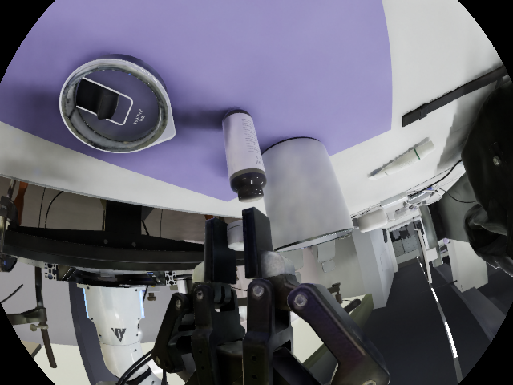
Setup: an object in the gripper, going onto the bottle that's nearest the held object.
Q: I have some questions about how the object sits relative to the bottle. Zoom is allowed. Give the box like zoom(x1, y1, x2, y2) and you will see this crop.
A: zoom(190, 160, 290, 260)
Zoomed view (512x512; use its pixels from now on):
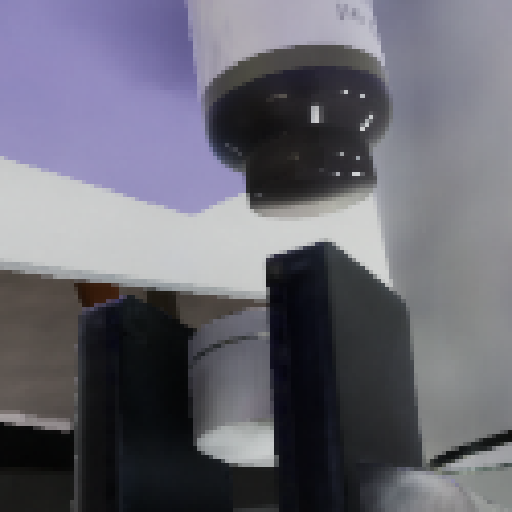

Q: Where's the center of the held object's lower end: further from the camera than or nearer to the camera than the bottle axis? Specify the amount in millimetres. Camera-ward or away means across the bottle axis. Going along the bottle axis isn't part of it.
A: 7.0 mm further

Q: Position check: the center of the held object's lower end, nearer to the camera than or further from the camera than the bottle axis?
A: Further

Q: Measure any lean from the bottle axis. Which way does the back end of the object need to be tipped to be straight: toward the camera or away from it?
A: The back end needs to be tipped away from the camera.

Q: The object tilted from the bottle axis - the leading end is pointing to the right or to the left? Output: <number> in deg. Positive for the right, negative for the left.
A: 5

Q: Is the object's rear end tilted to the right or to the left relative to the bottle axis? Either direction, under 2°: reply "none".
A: Left

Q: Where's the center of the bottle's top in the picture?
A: (312, 194)

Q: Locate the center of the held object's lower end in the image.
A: (276, 341)

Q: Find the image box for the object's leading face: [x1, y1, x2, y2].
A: [189, 305, 363, 371]

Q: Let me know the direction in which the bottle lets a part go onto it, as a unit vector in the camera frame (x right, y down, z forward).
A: [-0.18, -0.90, 0.39]

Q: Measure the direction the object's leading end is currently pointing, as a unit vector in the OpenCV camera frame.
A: [-0.08, -0.84, 0.53]

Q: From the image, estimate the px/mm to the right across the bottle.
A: 8.2

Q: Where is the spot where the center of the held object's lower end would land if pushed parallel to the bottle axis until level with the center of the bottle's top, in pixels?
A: (257, 224)
